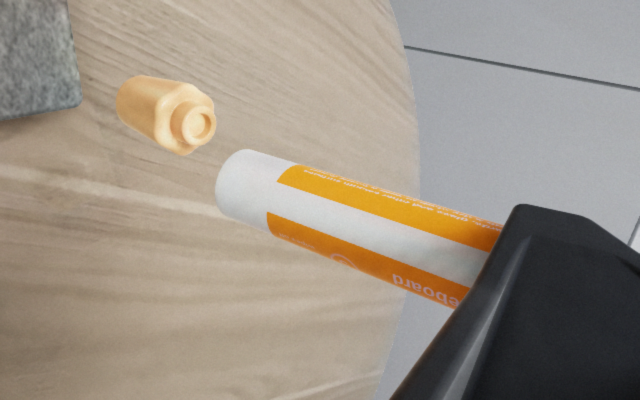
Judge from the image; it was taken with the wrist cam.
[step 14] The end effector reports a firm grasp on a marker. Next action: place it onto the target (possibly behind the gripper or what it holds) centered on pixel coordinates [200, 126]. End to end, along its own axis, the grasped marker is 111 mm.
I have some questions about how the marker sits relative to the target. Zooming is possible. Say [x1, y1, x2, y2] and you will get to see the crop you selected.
[90, 30, 340, 280]
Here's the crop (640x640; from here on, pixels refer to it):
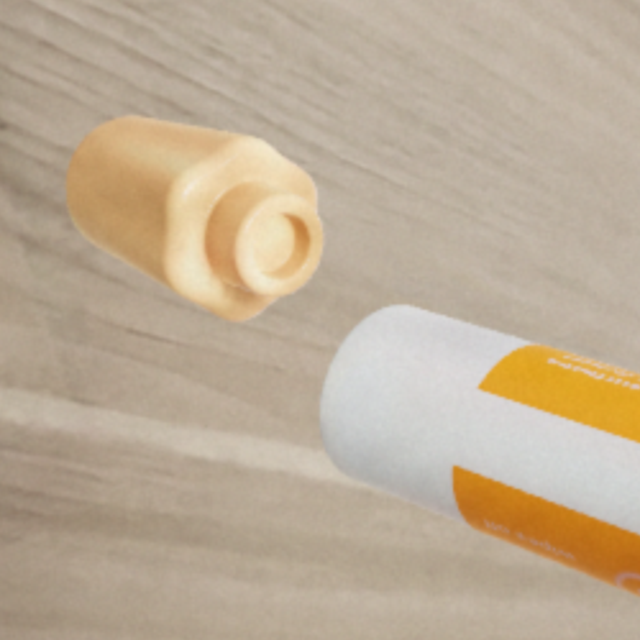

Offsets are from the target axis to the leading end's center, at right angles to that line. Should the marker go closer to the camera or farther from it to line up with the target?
Closer

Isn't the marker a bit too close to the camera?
No

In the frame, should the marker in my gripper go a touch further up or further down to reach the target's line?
up

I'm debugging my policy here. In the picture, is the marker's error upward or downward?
Downward

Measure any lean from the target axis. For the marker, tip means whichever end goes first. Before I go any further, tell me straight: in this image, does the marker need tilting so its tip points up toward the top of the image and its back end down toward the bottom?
Yes

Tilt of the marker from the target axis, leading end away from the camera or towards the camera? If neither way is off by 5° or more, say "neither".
neither

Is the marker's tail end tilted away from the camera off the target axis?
Yes
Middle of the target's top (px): (283,247)
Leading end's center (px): (384,393)
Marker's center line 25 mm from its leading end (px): (595,468)
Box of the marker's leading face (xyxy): [317, 304, 445, 480]
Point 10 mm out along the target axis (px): (346,273)
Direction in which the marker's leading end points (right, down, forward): [-0.81, -0.27, 0.52]
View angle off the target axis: 39°
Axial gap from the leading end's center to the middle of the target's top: 17 mm
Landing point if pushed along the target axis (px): (277,342)
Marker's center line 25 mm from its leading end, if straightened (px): (577,484)
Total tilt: 6°
